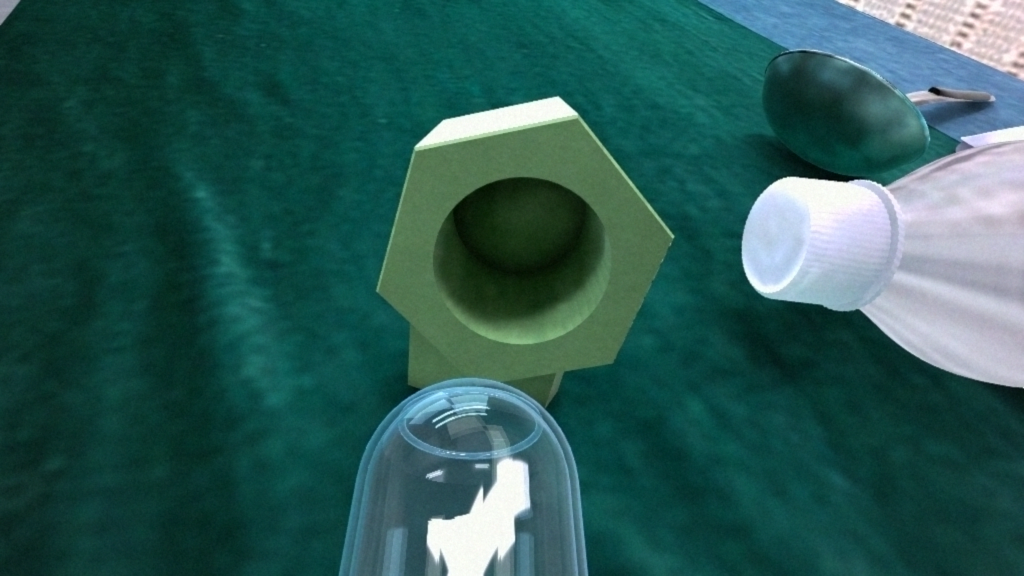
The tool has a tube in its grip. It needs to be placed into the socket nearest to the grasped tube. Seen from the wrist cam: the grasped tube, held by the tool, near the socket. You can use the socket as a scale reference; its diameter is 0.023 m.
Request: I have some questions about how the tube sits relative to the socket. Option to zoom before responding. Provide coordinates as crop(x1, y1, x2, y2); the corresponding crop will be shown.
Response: crop(240, 76, 740, 576)
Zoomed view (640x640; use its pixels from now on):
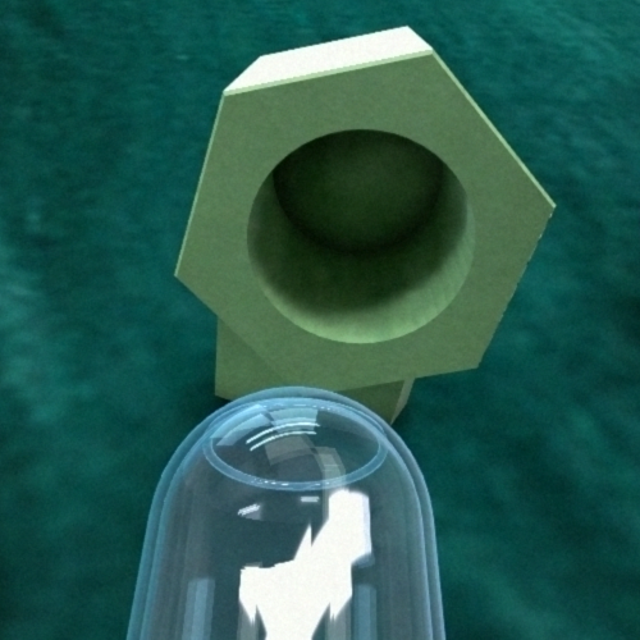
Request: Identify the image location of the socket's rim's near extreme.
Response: (367, 129)
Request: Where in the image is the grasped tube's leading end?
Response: (297, 405)
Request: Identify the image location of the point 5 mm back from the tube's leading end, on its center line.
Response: (295, 467)
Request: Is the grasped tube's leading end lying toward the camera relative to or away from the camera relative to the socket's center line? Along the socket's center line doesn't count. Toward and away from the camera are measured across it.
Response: Away
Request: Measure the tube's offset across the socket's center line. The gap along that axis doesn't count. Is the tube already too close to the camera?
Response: No
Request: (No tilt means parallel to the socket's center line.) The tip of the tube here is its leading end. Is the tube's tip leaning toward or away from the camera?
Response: It's leaning toward the camera.
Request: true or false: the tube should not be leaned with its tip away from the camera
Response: false
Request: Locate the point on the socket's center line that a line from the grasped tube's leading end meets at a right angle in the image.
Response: (366, 345)
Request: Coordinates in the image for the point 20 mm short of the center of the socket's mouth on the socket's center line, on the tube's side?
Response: (365, 339)
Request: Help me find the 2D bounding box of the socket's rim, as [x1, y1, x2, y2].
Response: [246, 129, 475, 343]
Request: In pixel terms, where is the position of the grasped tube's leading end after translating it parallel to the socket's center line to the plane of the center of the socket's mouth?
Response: (311, 290)
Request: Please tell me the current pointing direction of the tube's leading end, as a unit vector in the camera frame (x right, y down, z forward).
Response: [-0.01, -0.75, 0.66]
